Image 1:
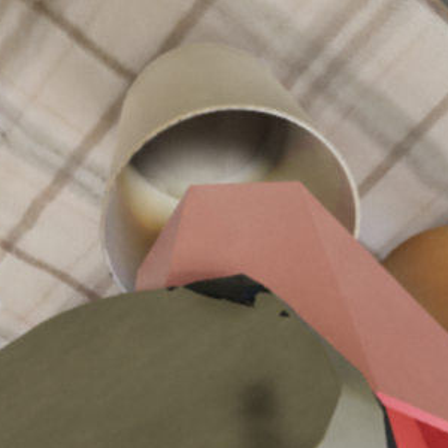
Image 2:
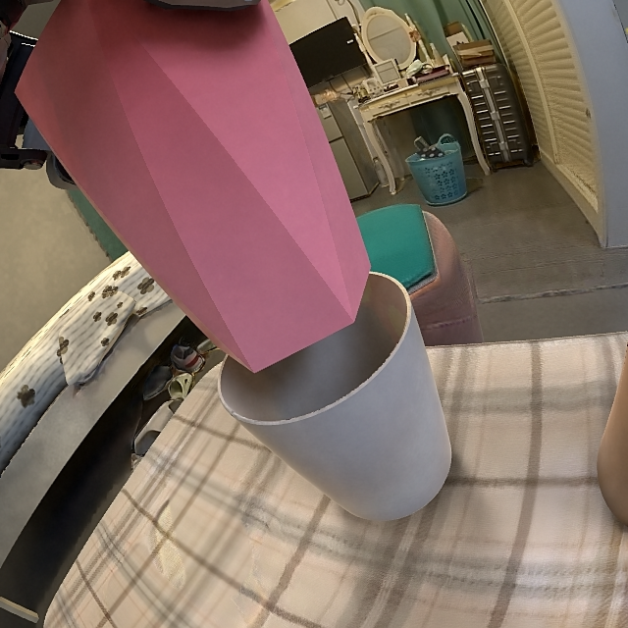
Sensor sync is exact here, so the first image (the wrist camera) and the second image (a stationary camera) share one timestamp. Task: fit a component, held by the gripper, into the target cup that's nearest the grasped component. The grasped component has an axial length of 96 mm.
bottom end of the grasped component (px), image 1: (242, 266)
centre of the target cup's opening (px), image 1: (231, 231)
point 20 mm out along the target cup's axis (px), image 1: (241, 267)
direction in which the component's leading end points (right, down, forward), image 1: [-0.12, -0.43, 0.90]
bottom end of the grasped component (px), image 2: (291, 307)
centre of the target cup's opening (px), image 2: (306, 334)
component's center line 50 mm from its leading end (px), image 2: (207, 160)
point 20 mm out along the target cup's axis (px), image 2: (277, 287)
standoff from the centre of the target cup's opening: 13.5 mm
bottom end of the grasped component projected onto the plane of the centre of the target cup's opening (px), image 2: (311, 338)
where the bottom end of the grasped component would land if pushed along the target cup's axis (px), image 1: (235, 242)

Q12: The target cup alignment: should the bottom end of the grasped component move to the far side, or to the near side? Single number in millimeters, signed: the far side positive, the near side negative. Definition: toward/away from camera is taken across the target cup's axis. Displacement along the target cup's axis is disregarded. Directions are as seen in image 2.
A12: 3.8

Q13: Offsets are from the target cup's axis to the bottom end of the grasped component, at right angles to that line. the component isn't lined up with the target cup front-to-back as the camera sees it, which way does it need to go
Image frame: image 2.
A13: back, away from the camera

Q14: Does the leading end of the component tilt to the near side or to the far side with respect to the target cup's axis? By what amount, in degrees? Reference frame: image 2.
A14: near side, 2 degrees

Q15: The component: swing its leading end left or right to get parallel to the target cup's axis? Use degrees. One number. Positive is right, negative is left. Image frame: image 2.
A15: 1

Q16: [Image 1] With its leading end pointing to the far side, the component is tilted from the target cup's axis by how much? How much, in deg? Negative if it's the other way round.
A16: 1
